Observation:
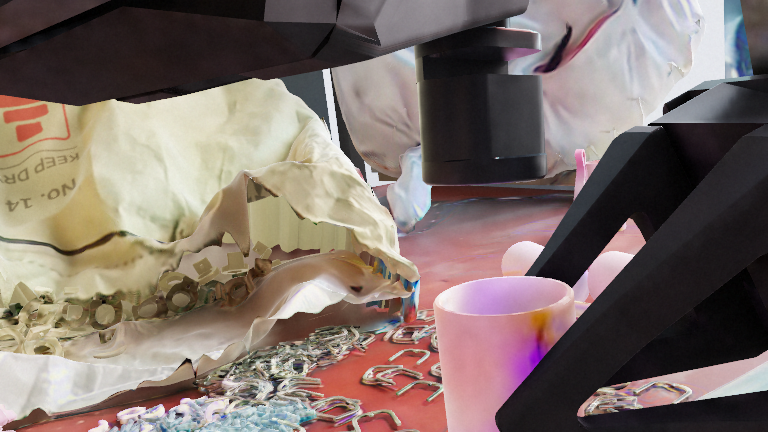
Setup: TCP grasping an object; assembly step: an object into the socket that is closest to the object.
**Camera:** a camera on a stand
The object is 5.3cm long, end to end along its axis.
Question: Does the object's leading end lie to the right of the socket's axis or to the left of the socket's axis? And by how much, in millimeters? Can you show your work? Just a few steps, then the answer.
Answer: Leading end at (484, 181), socket at (502, 294)
Gap along the axis ≈ 25.7 mm
Pushed straight in, it lands at (495, 292)
Its miss has a component of 6.0 px to the left
Scale that way ≈ 4.49 px/mm
Offset = 6.0 / 4.49 = 1.3 mm
Final answer: left, 1.3 mm

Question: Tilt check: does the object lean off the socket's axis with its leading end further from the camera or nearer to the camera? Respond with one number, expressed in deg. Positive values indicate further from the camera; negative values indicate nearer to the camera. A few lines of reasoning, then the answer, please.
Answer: If it were straight, the object would be seen about 83° from end-on
It's seen about 87° from end-on
Its upper end leans 87 - 83 = 4° further from the camera, so its leading end points nearer to the camera
Final answer: -4

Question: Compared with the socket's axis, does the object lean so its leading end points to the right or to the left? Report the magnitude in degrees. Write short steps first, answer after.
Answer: Leading end at (484, 181)
30 mm back along its center line: (477, 43)
If it were straight, that would be at (470, 42)
The difference has a component of 6.9 px to the right
At about 4.7 px/mm, that's 6.9 / 4.7 = 1.5 mm
Its upper end leans asin(1.5 / 30) = 3° that way, so its leading end points to the left
Final answer: left, 3 degrees

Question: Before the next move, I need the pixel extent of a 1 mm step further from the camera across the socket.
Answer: 1.3

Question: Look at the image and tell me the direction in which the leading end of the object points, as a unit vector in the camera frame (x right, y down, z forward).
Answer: [0.07, 0.99, 0.10]

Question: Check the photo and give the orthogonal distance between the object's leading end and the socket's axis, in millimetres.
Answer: 2.2 mm
